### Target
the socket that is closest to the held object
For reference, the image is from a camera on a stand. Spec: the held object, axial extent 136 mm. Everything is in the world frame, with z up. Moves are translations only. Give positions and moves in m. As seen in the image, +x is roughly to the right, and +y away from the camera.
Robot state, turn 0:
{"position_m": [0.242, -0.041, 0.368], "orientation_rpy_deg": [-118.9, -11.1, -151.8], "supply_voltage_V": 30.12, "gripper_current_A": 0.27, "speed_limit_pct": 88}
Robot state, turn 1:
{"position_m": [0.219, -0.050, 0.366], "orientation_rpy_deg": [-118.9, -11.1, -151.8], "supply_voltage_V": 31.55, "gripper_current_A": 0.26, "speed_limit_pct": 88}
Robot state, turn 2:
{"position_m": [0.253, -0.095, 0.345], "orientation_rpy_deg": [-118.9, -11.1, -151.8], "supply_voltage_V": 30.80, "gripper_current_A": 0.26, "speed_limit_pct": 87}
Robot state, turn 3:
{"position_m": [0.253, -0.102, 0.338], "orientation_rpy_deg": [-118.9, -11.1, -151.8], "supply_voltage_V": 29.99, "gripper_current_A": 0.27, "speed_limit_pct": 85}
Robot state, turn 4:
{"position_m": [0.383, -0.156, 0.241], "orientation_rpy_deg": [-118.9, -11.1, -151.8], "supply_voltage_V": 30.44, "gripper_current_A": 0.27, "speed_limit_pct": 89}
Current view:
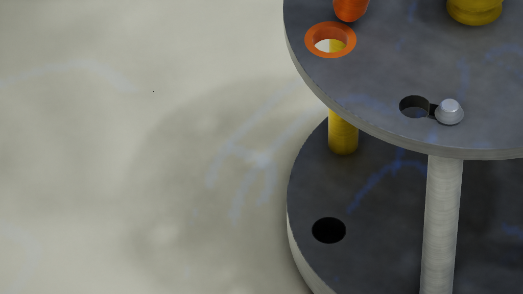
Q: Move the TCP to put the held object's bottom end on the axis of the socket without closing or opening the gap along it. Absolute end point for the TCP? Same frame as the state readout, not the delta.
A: [0.378, -0.165, 0.241]

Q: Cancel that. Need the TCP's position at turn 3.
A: [0.253, -0.102, 0.338]
